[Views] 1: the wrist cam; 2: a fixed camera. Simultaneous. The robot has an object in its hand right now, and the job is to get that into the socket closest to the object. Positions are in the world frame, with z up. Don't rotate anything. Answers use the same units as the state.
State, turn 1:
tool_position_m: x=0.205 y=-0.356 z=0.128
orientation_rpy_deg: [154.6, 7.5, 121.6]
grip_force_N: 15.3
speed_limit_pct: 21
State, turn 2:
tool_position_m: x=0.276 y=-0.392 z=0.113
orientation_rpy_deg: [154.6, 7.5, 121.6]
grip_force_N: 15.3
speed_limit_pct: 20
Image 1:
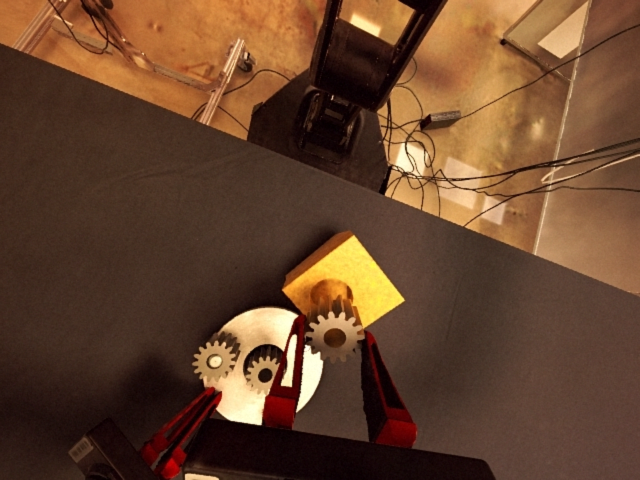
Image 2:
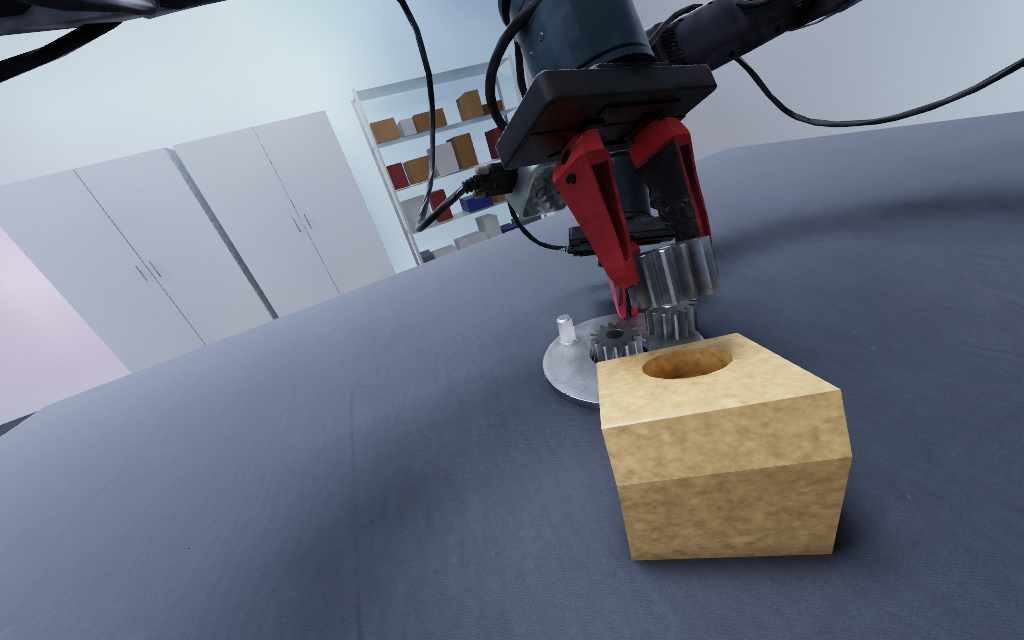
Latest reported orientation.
[154.6, 7.5, 121.6]
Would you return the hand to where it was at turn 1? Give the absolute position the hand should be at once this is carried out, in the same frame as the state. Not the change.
x=0.205 y=-0.356 z=0.128
